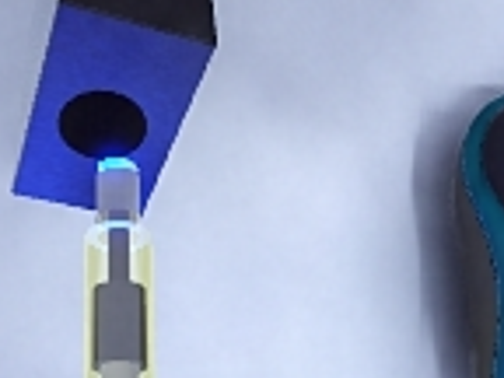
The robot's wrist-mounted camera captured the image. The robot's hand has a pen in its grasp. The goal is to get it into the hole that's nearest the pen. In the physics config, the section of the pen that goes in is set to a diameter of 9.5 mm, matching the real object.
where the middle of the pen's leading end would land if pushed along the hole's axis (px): [117, 131]
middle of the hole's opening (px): [102, 126]
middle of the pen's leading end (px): [117, 169]
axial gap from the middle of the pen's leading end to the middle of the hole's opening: 8.4 mm
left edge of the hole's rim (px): [57, 125]
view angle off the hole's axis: 41°
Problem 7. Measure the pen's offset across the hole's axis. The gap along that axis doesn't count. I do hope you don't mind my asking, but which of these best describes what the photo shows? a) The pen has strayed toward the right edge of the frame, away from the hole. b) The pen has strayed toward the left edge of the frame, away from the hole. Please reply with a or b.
a
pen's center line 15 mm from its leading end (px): [118, 260]
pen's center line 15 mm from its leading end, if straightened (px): [117, 246]
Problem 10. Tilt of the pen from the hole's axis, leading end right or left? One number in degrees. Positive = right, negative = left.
-1
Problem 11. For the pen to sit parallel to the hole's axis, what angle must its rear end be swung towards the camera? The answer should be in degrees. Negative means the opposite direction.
14
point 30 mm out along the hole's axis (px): [100, 279]
